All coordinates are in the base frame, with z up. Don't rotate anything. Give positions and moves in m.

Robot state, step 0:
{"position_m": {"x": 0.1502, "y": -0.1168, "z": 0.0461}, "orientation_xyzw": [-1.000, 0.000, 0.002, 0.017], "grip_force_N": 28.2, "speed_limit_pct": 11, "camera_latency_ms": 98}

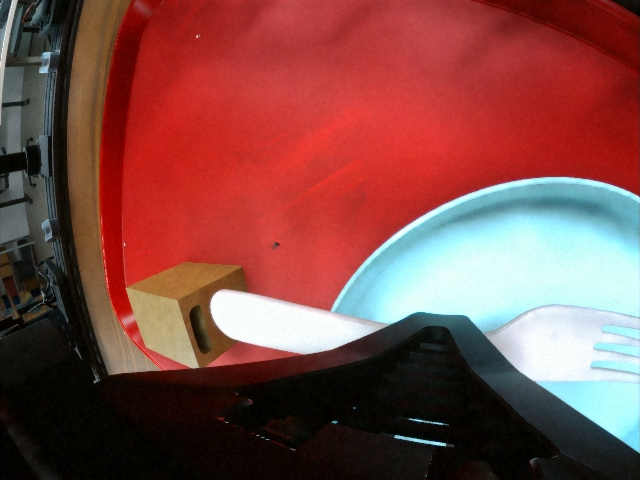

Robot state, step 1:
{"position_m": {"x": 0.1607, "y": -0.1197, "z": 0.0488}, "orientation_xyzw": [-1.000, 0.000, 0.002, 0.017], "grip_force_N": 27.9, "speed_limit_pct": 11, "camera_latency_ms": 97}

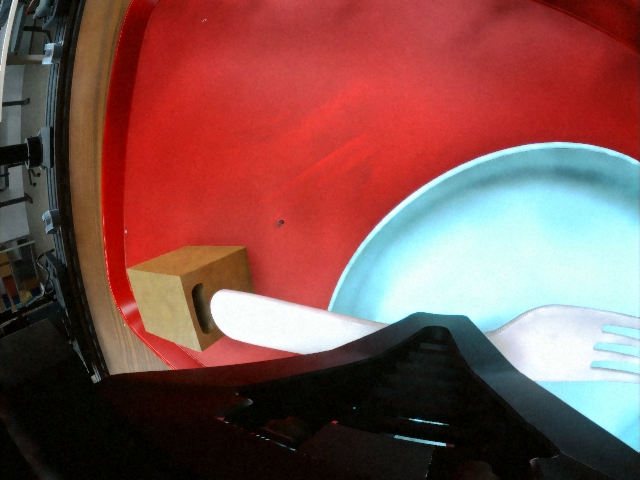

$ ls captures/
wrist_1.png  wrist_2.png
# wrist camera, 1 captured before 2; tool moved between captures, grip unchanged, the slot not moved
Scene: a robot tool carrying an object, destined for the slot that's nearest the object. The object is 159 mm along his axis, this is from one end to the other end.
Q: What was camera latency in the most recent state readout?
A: 97 ms
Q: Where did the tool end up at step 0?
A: {"x": 0.1502, "y": -0.1168, "z": 0.0461}
